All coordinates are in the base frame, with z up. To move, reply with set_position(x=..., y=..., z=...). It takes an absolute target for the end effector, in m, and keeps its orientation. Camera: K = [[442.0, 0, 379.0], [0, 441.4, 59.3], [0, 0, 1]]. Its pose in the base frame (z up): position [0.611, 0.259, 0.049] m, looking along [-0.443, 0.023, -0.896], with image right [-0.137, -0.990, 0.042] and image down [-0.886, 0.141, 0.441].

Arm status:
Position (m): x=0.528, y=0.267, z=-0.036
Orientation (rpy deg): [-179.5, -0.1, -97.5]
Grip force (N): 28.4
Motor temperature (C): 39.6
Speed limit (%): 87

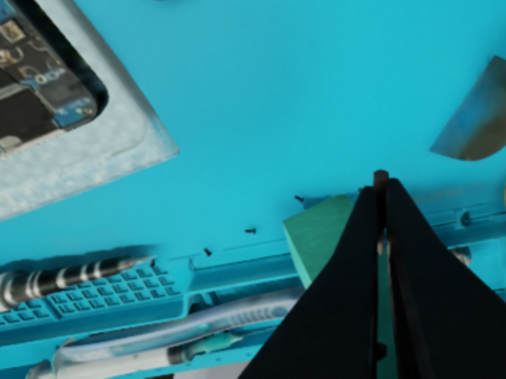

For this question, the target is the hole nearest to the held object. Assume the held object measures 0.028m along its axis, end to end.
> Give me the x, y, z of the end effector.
x=0.528, y=0.267, z=-0.036
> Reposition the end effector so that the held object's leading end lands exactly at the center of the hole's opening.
set_position(x=0.495, y=0.272, z=-0.030)
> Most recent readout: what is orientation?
[-179.5, -0.1, -97.5]
